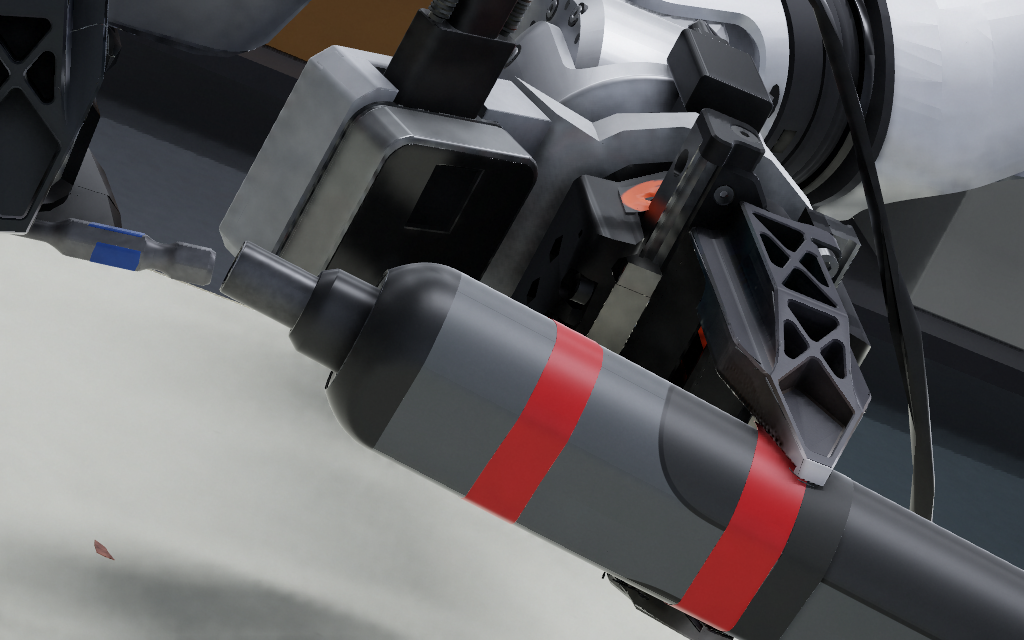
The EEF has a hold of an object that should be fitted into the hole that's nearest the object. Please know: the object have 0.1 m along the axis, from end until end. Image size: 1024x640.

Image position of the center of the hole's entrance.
[232, 265]
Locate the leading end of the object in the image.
[213, 268]
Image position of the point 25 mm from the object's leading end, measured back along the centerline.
[71, 237]
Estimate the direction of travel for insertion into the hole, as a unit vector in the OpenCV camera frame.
[0.88, 0.46, 0.10]
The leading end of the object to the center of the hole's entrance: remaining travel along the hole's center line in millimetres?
2.9 mm
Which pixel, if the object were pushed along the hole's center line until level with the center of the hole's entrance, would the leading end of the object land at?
[228, 276]
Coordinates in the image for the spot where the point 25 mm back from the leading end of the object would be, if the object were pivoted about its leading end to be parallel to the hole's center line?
[84, 201]
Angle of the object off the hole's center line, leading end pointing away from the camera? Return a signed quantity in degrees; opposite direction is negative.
0
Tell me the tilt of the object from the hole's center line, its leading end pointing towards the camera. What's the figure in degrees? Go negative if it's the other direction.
0
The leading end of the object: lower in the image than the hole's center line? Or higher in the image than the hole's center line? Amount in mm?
Lower, 2.0 mm
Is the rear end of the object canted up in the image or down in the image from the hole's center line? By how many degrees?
Down, 15 degrees
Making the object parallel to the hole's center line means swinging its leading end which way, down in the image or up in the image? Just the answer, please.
Down
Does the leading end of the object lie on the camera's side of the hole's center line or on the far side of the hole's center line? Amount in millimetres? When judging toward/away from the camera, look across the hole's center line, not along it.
Can't tell exactly from this view: probably between 16.0 mm to the camera's side and 7.0 mm to the far side. A closer look or another angle would help.
